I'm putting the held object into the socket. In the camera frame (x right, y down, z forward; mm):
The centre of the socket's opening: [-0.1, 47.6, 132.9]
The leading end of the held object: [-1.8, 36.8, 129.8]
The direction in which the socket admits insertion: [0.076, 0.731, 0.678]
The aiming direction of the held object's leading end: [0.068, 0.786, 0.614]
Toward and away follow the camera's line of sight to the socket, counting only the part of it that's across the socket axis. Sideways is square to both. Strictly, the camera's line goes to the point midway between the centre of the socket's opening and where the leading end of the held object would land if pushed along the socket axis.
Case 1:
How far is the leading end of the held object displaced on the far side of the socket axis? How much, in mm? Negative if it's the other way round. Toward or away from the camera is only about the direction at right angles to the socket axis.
+5.1
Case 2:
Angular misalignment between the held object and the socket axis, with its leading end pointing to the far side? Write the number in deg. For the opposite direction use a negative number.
-4.7
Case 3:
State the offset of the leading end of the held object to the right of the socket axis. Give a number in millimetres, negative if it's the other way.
-0.2
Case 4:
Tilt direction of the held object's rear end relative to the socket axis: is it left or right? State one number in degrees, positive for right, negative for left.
+1.1
